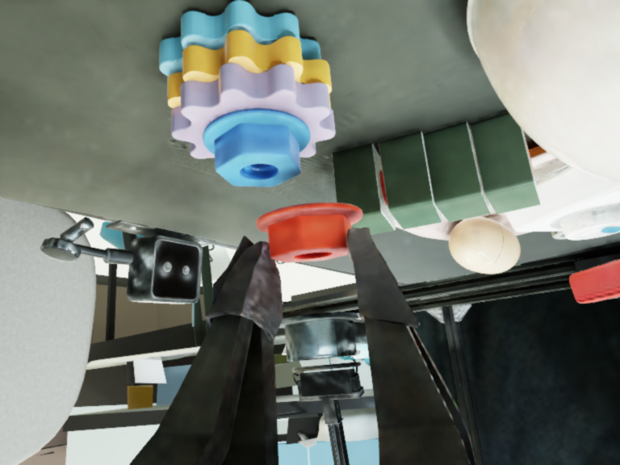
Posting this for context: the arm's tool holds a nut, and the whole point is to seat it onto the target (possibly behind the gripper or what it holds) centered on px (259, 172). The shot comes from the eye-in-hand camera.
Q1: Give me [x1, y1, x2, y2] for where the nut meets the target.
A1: [180, 30, 510, 360]
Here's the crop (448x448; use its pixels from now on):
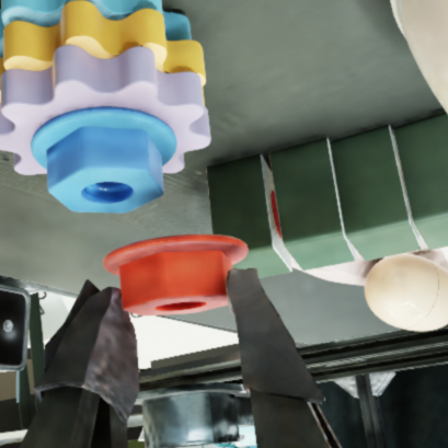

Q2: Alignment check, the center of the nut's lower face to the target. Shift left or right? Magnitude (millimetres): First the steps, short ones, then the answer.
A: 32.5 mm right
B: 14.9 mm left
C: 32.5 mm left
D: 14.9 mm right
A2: Leading end at (175, 253), target at (107, 194)
Gap along the axis ≈ 13.5 mm
Pushed straight on, it lands at (170, 201)
Its miss has a component of 62.3 px right
Scale that way ≈ 4.18 px/mm
Offset = 62.3 / 4.18 = 14.9 mm
Answer: B

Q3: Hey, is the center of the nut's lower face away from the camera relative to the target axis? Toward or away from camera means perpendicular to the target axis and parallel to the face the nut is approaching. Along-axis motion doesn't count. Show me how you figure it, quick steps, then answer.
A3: Leading end at (175, 253), target at (107, 194)
Gap along the axis ≈ 13.5 mm
Pushed straight on, it lands at (170, 201)
Its miss has a component of 11.1 px away from the camera
Scale that way ≈ 1.72 px/mm
Offset = 11.1 / 1.72 = 6.5 mm
Answer: Yes

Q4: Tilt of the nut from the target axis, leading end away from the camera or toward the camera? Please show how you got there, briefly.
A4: If it were straight, the nut would be seen about 71° from end-on
It's seen about 76° from end-on
Its rear end leans 76 - 71 = 5° away from the camera, so its leading end points toward the camera
Answer: Toward
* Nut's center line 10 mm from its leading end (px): (179, 294)
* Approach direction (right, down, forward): [-0.08, -0.95, 0.29]
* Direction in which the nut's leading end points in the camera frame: [-0.10, -0.97, 0.20]
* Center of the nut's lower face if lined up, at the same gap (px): (110, 248)
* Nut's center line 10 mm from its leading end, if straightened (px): (178, 293)
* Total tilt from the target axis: 5°
